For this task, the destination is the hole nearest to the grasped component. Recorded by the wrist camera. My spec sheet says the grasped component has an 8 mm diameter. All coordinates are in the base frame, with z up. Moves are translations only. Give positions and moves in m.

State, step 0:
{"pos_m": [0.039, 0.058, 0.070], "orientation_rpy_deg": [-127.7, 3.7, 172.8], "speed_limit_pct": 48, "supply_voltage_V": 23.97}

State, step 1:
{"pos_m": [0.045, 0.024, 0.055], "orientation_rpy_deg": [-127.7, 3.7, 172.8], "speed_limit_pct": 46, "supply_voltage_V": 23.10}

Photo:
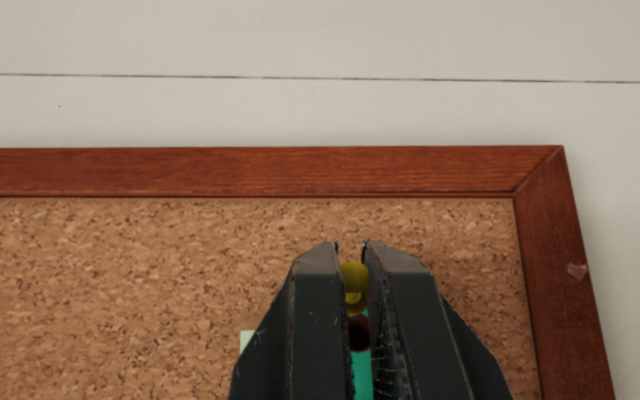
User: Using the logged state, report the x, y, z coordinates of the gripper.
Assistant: [0.045, 0.024, 0.055]
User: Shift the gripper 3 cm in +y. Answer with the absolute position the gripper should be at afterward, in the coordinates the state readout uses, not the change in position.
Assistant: [0.045, 0.054, 0.055]
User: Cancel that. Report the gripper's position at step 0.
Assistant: [0.039, 0.058, 0.070]
